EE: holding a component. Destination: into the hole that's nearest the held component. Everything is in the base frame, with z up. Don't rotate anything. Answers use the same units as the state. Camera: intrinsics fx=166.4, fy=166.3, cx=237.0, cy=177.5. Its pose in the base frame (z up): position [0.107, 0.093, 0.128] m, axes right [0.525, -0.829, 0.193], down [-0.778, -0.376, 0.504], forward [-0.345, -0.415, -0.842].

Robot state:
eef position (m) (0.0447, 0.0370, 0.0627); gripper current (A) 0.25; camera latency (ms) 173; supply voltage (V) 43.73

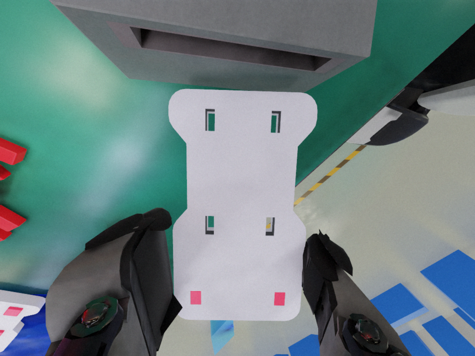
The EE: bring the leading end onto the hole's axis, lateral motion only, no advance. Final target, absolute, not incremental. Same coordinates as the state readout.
(0.0474, 0.0447, 0.0782)
